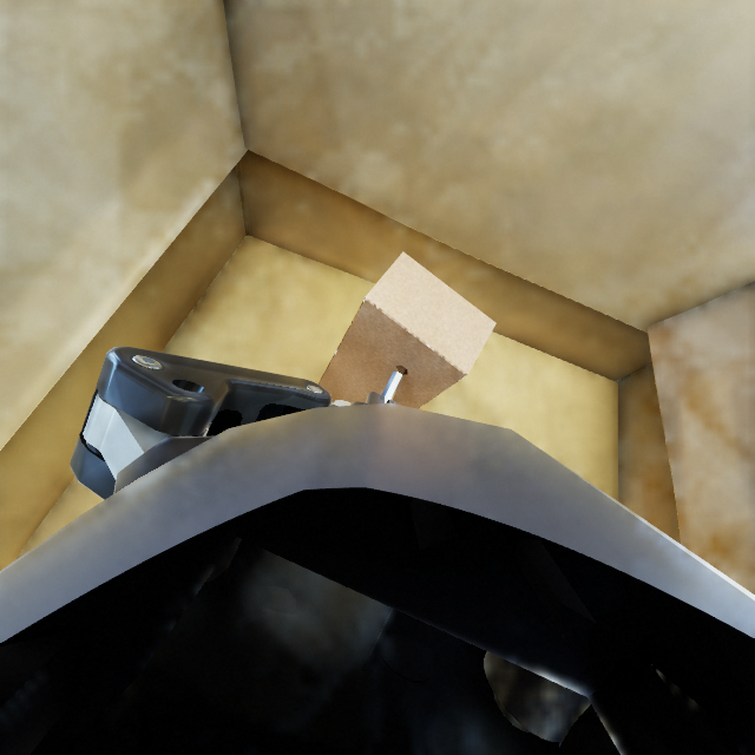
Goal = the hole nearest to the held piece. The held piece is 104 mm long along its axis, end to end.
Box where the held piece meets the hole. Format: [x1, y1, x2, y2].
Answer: [330, 300, 450, 420]
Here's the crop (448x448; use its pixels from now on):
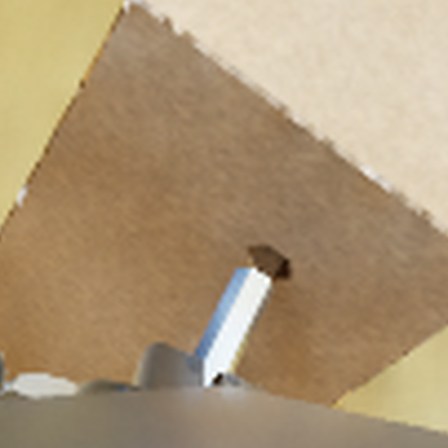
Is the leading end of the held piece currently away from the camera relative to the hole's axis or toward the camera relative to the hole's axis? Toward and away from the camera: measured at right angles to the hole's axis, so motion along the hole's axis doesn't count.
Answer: toward
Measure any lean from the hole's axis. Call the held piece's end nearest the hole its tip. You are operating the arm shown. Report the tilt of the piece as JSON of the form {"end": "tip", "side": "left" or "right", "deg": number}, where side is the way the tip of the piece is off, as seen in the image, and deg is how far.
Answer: {"end": "tip", "side": "left", "deg": 7}
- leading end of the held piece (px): (256, 277)
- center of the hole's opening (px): (268, 261)
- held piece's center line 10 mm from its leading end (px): (222, 345)
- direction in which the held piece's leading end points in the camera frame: [0.43, -0.84, 0.35]
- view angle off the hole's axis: 59 degrees
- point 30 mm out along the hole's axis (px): (144, 444)
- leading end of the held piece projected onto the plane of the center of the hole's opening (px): (271, 255)
